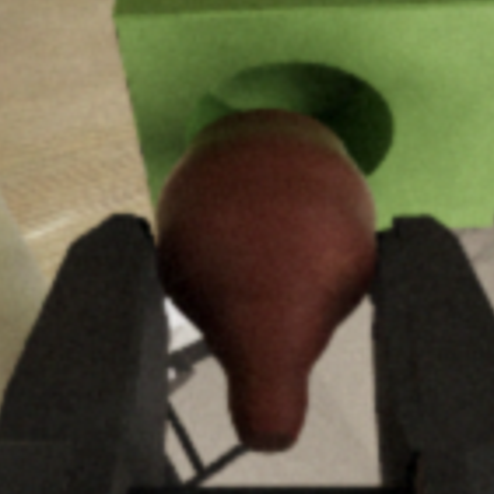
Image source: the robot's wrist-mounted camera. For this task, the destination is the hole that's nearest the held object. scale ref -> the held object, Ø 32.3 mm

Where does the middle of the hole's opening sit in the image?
[289, 137]
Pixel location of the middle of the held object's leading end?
[264, 165]
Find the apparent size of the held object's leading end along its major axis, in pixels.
169
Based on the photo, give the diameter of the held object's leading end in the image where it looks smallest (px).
111
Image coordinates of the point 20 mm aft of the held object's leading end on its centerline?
[266, 273]
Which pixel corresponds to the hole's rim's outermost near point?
[287, 61]
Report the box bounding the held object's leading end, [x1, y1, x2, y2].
[180, 106, 349, 217]
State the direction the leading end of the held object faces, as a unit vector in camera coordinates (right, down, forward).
[0.01, -0.75, 0.66]
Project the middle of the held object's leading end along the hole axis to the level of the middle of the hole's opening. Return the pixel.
[264, 139]
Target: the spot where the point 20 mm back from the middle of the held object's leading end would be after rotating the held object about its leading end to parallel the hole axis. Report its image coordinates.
[267, 274]
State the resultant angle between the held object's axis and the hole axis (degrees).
1
